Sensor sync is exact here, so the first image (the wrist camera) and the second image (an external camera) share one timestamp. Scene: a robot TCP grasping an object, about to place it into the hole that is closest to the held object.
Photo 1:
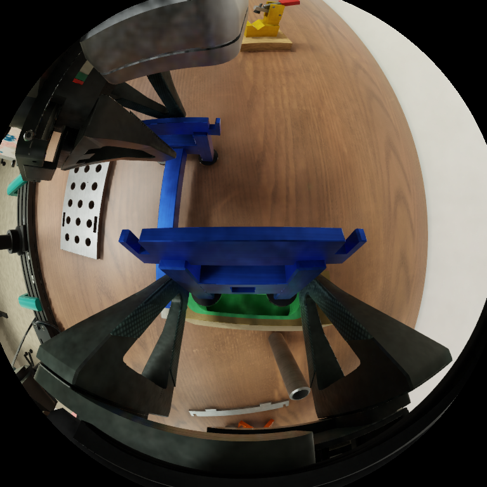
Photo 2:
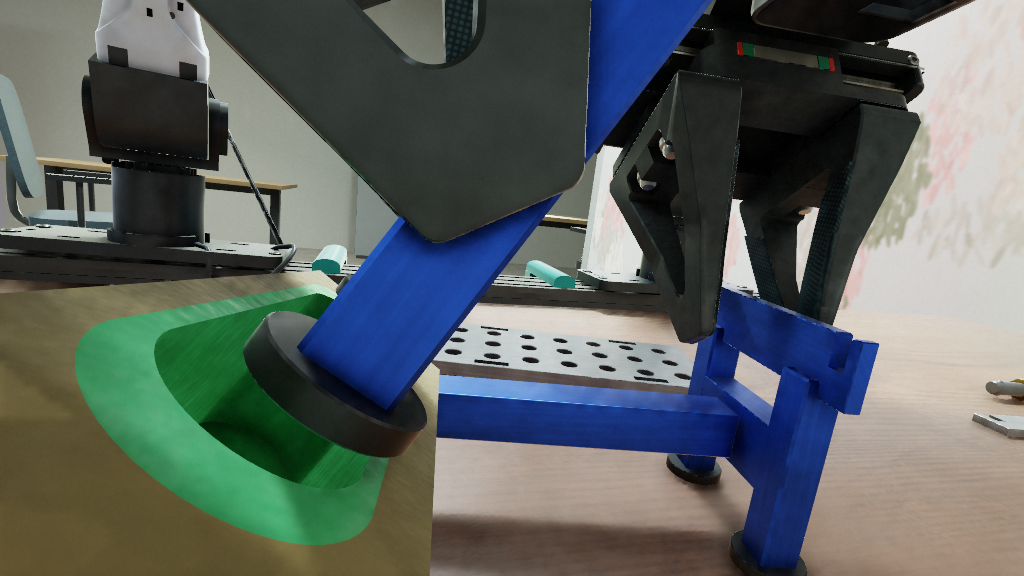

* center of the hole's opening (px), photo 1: (247, 297)
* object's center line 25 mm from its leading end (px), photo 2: (451, 229)
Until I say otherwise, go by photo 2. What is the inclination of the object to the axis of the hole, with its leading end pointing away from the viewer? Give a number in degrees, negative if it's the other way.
1
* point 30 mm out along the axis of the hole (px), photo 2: (452, 219)
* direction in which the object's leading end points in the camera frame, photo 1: [0.02, 0.46, 0.89]
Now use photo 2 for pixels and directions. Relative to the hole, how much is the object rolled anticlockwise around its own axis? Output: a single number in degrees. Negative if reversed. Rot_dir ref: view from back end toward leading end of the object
4
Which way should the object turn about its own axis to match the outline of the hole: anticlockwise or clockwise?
clockwise
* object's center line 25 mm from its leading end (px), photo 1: (243, 283)
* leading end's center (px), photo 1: (244, 292)
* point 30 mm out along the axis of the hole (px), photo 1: (246, 284)
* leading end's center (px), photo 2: (361, 344)
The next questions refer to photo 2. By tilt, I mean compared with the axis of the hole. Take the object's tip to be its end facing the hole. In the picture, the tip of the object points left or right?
right
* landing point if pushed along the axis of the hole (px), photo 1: (244, 293)
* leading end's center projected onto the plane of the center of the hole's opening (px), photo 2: (346, 360)
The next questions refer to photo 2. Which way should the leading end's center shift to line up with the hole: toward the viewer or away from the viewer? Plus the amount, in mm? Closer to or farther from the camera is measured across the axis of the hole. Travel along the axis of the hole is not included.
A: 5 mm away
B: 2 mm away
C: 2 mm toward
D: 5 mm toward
C
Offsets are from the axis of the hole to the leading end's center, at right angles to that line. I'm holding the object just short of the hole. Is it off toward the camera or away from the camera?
It's off away from the camera.
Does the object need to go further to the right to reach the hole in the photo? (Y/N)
N
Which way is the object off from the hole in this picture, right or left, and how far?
Right, 3 mm
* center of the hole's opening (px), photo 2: (331, 354)
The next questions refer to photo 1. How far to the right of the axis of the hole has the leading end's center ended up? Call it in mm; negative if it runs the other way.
-2
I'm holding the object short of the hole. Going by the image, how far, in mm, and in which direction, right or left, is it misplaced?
2 mm, left
